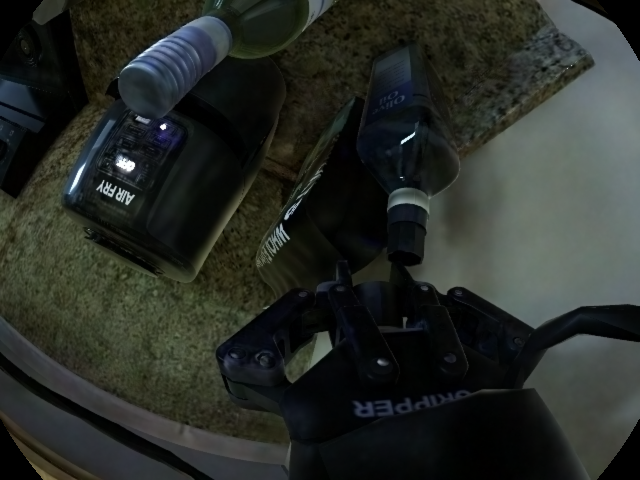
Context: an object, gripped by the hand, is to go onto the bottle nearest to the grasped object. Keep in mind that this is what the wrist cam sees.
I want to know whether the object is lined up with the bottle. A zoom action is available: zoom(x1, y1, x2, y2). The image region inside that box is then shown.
zoom(290, 220, 430, 360)
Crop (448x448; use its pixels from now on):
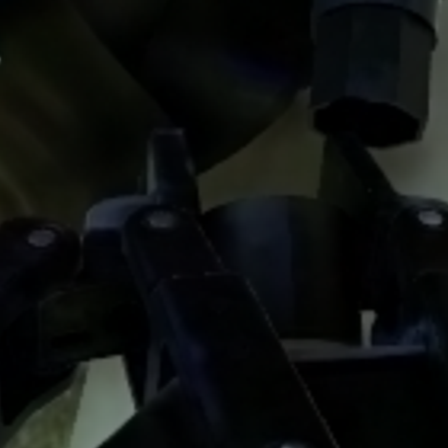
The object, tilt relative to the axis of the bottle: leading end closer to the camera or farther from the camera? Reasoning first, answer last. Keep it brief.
If it were straight, the object would be seen about 74° from end-on
It's seen about 66° from end-on
Its back end leans 74 - 66 = 8° closer to the camera, so its leading end points farther from the camera
So: farther
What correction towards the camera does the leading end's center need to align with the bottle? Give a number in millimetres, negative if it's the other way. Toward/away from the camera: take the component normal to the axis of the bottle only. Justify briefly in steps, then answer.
Leading end at (268, 231), bottle at (366, 125)
Gap along the axis ≈ 27.2 mm
Pushed straight on, it lands at (287, 104)
Its miss has a component of 11.8 px closer to the camera
Scale that way ≈ 2.05 px/mm
Offset = 11.8 / 2.05 = 5.8 mm
So: -5.8
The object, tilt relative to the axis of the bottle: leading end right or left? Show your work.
Leading end at (268, 231)
10 mm back along its center line: (271, 280)
If it were straight, that would be at (260, 281)
The difference has a component of 11.3 px right
At about 5.3 px/mm, that's 11.3 / 5.3 = 2.1 mm
Its back end leans asin(2.1 / 10) = 12° that way, so its leading end points left
So: left
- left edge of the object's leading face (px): (185, 236)
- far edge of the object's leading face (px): (269, 262)
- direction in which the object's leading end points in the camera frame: [0.04, -0.81, 0.59]
